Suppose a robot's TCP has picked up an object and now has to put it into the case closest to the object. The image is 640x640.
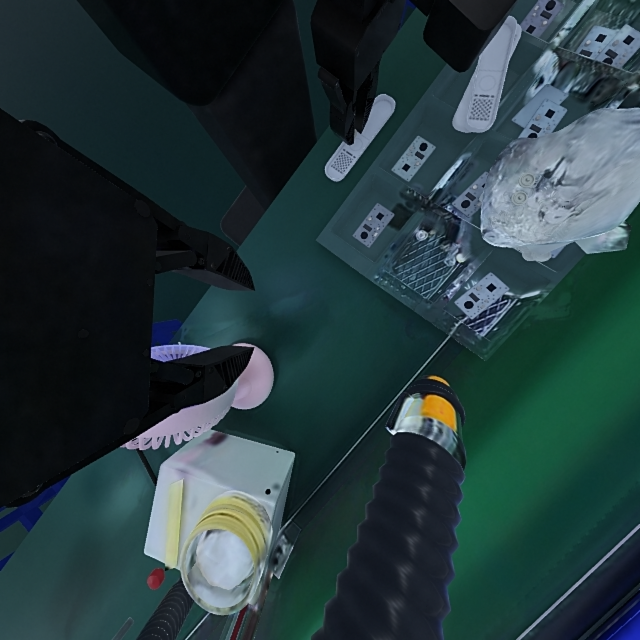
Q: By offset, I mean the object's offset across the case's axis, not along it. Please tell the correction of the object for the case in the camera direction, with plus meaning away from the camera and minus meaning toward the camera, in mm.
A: -6.1 mm
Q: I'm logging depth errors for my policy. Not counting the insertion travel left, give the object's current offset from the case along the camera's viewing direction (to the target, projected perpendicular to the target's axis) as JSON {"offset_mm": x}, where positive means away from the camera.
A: {"offset_mm": 6.1}
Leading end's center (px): [351, 133]
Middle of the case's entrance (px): [359, 137]
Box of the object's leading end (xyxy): [345, 128, 357, 139]
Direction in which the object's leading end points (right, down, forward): [0.14, -0.02, 0.99]
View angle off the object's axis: 41 degrees
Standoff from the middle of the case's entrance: 0.6 mm
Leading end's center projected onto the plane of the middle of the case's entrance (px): [351, 134]
